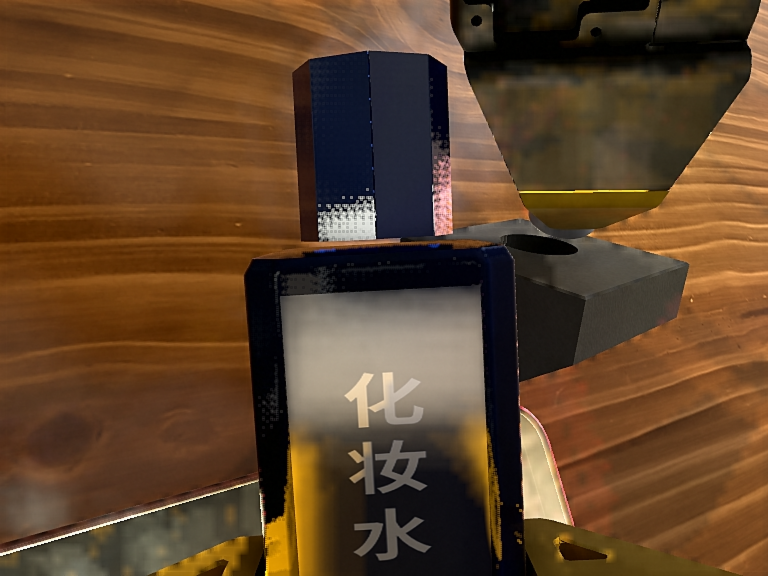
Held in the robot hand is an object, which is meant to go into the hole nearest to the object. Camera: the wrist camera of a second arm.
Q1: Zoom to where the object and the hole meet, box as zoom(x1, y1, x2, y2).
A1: zoom(470, 150, 700, 380)
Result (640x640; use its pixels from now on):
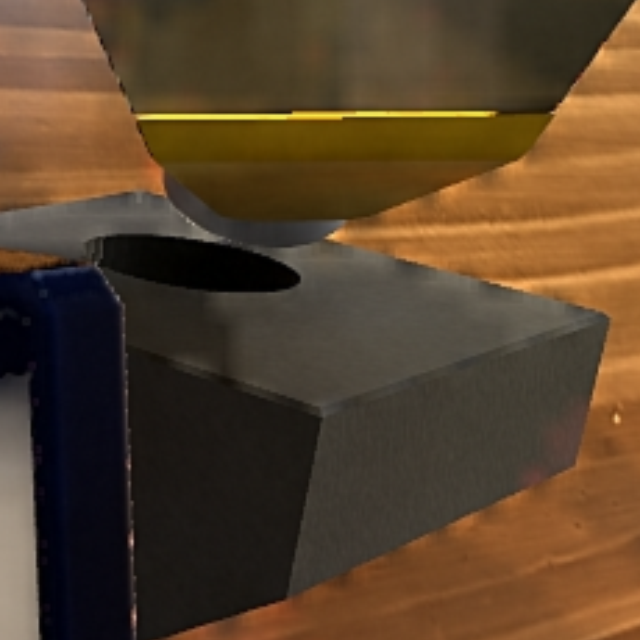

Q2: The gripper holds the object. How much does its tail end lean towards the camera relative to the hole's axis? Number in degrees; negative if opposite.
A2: 25

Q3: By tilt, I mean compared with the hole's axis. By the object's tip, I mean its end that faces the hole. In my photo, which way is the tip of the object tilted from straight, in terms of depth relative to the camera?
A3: Away from the camera

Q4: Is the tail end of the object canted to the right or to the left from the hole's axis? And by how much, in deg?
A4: Right, 2°

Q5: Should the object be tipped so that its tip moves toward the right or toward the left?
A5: Its tip should move toward the right.

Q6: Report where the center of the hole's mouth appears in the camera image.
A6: (189, 262)

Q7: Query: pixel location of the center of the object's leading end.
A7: (256, 192)

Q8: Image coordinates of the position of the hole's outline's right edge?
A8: (300, 279)

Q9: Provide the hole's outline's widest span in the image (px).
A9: 222 px

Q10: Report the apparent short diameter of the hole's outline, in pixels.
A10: 49 px

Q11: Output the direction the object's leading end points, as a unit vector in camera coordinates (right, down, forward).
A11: [-0.02, 0.73, 0.68]

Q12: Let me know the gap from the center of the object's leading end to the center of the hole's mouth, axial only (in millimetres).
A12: 9.5 mm

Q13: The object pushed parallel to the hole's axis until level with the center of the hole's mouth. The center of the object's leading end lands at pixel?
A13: (241, 271)

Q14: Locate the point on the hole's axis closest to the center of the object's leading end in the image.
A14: (203, 182)
